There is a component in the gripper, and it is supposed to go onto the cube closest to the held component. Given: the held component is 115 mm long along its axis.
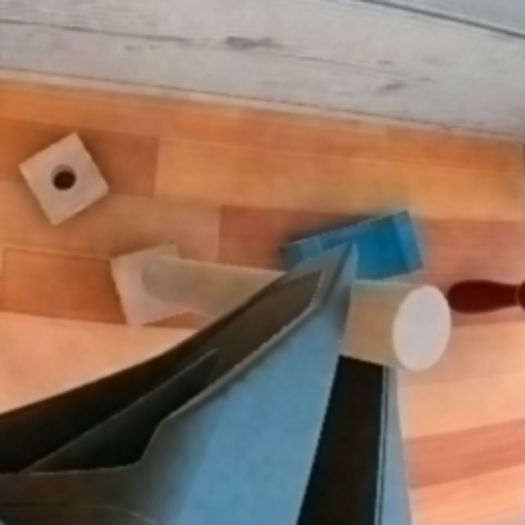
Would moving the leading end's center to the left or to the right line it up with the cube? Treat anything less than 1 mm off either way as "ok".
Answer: ok
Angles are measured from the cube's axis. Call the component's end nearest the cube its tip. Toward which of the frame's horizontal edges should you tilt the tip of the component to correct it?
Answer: Toward the bottom edge
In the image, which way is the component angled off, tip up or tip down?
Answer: Tip up
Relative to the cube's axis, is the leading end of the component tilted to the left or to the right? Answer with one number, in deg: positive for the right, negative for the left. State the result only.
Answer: -17
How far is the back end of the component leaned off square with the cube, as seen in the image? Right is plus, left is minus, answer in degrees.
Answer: 17°
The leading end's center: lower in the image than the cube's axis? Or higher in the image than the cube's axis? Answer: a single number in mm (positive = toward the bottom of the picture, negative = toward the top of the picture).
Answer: -2.6
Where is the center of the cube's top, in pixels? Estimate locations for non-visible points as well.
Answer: (151, 284)
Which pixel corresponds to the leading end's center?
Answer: (162, 278)
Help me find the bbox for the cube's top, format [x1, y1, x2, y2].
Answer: [107, 241, 195, 328]
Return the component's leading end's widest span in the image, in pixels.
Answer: 45 px
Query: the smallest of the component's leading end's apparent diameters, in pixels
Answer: 42 px
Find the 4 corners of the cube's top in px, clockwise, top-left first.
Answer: (107, 259), (174, 241), (195, 309), (128, 328)
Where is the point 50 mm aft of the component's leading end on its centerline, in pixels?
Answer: (236, 292)
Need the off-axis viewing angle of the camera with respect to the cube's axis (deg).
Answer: 5°
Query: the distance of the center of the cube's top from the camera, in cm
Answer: 23.4 cm
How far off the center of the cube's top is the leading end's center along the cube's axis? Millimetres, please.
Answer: Hard to tell from nearly end-on: about 31 to 55 mm. A look from the side would help.
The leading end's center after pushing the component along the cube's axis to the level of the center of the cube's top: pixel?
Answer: (152, 278)
